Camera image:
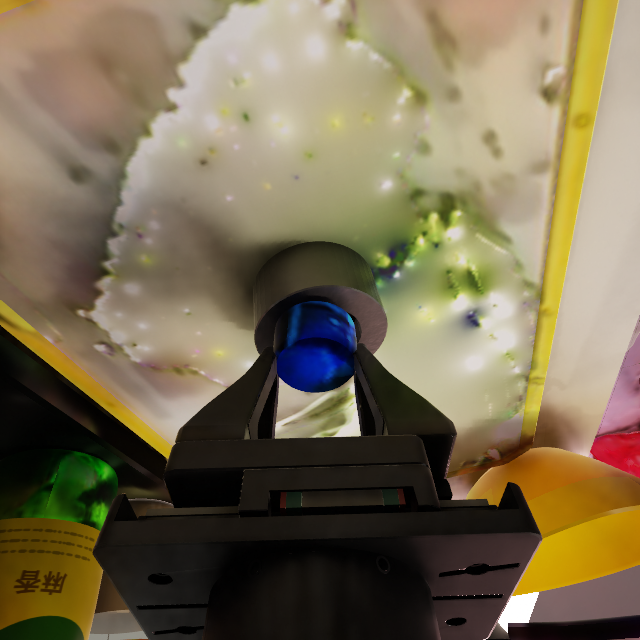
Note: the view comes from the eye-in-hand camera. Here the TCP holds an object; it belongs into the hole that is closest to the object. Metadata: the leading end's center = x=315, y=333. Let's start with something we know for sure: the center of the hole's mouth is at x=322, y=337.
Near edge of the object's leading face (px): x=309, y=301
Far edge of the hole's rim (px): x=326, y=361
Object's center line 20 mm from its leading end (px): x=315, y=364
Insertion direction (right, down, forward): [-0.13, -0.71, 0.70]
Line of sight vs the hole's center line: 48°
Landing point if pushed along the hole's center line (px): x=313, y=324
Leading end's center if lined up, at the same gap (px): x=323, y=345
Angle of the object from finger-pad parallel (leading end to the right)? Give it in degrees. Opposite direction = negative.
0
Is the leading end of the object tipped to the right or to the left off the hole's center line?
Right
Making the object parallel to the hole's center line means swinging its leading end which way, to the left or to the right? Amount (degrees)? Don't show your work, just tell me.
Left, 5°
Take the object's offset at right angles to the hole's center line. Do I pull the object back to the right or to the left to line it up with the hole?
right
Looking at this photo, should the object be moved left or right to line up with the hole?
It should be moved right.
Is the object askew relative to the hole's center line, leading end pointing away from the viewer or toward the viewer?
Away
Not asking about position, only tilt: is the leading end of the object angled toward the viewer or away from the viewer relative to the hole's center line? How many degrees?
Away, 7°
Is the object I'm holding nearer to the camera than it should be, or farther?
It's nearer than it should be.
